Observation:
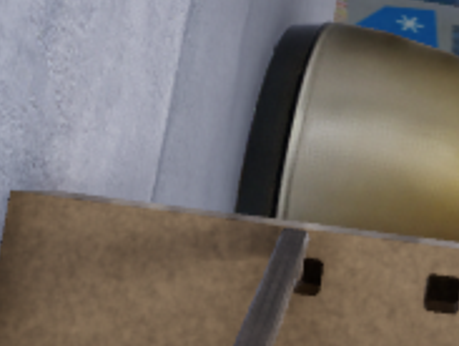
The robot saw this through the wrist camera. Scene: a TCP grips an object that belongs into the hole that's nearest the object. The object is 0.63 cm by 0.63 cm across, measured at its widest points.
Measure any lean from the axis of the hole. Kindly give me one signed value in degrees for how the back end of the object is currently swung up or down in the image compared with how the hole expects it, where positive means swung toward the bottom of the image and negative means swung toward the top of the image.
+16°
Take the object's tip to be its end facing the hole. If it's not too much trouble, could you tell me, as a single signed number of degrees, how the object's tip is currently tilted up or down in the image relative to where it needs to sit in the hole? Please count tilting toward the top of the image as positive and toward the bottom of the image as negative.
+16°
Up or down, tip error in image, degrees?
Up 16°
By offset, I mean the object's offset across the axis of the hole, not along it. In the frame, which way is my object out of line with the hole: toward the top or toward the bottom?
top
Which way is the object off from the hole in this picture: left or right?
left
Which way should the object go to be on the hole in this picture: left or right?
right
